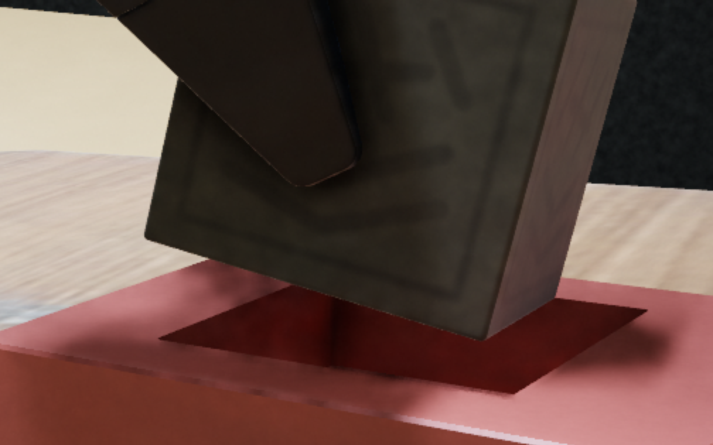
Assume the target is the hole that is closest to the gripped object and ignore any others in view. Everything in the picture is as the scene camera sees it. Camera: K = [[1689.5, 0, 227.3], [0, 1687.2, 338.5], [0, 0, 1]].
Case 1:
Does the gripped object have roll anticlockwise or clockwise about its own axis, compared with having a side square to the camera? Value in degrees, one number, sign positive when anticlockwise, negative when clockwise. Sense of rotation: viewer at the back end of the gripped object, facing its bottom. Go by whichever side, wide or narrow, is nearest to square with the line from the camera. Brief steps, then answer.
Across its bottom, its midline runs from [205, 225] to [522, 320]
Square to the camera, that would run from [193, 231] to [526, 312]
So it's rolled about 16° clockwise
Final answer: -16

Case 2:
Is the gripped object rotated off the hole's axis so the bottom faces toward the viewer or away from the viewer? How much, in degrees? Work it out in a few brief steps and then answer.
If it were straight, the gripped object would be seen about 77° from end-on
It's seen about 80° from end-on
Its back end leans 80 - 77 = 3° away from the viewer, so its bottom points toward the viewer
Final answer: toward, 3 deg

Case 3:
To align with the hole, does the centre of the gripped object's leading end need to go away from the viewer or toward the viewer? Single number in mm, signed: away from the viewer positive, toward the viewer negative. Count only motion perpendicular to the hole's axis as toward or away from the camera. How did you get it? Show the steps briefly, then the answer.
Bottom at [359, 271], hole at [408, 324]
Gap along the axis ≈ 8.4 mm
Pushed straight in, it lands at [358, 320]
Its miss has a component of 2.6 px away from the viewer
Scale that way ≈ 1.56 px/mm
Offset = 2.6 / 1.56 = 1.7 mm
Final answer: -1.7

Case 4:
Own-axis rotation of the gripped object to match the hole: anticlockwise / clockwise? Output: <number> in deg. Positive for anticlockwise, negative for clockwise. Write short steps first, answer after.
Across its bottom, its midline runs from [205, 225] to [522, 320]
Matched to the hole, that would run from [219, 224] to [513, 323]
So it's rolled about 10° anticlockwise
Final answer: -10

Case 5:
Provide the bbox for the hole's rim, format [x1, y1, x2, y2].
[155, 268, 649, 397]

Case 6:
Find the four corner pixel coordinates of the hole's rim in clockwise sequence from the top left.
[155, 339], [332, 268], [649, 309], [509, 397]

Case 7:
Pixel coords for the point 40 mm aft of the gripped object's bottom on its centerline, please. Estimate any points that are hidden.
[419, 28]

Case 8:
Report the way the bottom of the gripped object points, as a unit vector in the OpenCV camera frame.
[-0.22, 0.95, 0.24]

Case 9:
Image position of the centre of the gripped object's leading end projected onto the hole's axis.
[409, 274]

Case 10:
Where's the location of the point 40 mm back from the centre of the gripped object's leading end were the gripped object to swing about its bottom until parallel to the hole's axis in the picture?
[361, 23]

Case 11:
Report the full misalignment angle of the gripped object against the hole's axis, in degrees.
13 deg
